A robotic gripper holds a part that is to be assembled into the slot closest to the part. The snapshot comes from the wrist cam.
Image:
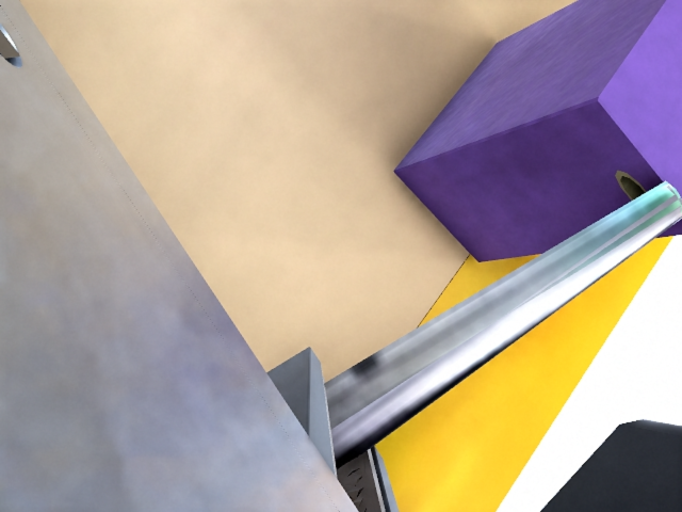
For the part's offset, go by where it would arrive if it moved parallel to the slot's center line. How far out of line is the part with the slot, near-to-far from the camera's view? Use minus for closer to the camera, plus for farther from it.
-7 mm
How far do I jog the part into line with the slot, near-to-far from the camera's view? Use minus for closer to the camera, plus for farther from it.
+7 mm
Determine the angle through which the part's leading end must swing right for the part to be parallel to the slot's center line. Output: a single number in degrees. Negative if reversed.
-23
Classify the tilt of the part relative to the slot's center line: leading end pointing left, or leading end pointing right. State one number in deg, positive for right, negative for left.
23
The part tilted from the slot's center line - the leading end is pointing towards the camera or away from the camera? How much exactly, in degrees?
13 deg towards
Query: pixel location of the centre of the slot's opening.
(640, 198)
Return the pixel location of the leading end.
(678, 196)
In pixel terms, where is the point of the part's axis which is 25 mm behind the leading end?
(567, 270)
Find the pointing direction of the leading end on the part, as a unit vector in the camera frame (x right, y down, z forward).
[0.84, -0.55, 0.03]
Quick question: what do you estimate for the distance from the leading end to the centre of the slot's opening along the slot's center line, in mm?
1
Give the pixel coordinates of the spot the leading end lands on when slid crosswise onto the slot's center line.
(638, 202)
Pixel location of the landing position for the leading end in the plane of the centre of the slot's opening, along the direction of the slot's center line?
(681, 192)
